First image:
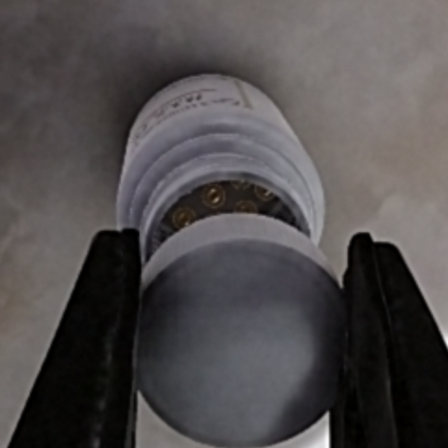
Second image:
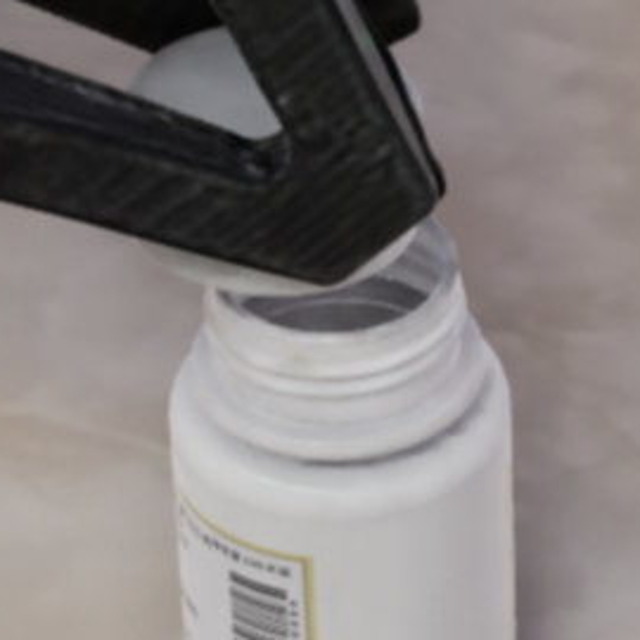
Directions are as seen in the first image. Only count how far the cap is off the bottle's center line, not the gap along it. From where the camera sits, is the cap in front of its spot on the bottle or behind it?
behind
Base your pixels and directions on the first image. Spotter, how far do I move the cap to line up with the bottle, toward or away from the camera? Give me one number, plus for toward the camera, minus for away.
+6 mm
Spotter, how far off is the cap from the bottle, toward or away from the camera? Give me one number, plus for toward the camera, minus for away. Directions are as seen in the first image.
-6 mm
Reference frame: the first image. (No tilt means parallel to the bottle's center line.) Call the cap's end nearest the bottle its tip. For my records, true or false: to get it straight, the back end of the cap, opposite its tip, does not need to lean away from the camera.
False
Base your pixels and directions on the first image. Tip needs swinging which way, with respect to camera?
Toward the camera.
